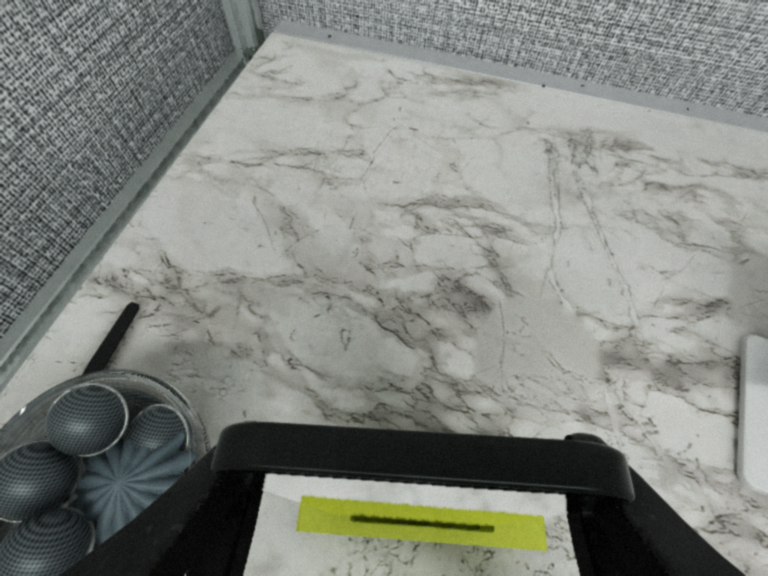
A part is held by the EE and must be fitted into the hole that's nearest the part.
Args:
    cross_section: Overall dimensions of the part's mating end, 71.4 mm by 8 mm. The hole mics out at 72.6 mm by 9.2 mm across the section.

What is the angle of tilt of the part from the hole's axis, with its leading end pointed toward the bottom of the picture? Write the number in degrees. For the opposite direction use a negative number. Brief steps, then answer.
Leading end at (410, 511)
50 mm back along its center line: (411, 502)
If it were straight, that would be at (422, 511)
The difference has a component of 9.0 px toward the top of the picture
At about 3.21 px/mm, that's 9.0 / 3.21 = 2.8 mm
Its tail end leans asin(2.8 / 50) = 3° that way, so its leading end points toward the bottom of the picture
=> 3
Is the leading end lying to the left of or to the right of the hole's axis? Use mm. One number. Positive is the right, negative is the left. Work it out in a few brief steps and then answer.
Leading end at (410, 511), hole at (422, 516)
Gap along the axis ≈ 21.8 mm
Pushed straight in, it lands at (406, 511)
Its miss has a component of 15.2 px to the left
Scale that way ≈ 1.97 px/mm
Offset = 15.2 / 1.97 = 7.7 mm
=> -7.7
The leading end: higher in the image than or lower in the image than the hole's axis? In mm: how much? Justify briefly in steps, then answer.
Leading end at (410, 511), hole at (422, 516)
Gap along the axis ≈ 21.8 mm
Pushed straight in, it lands at (406, 511)
Its miss has a component of 5.9 px toward the top of the picture
Scale that way ≈ 2.26 px/mm
Offset = 5.9 / 2.26 = 2.6 mm
=> Higher, 2.6 mm
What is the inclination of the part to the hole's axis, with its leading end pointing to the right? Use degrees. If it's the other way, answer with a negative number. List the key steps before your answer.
Leading end at (410, 511)
50 mm back along its center line: (411, 502)
If it were straight, that would be at (422, 511)
The difference has a component of 10.9 px to the left
At about 2.82 px/mm, that's 10.9 / 2.82 = 3.9 mm
Its tail end leans asin(3.9 / 50) = 4° that way, so its leading end points to the right
=> 4
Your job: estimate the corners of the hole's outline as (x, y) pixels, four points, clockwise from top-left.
(351, 501), (493, 512), (494, 533), (349, 521)
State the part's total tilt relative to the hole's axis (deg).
5°
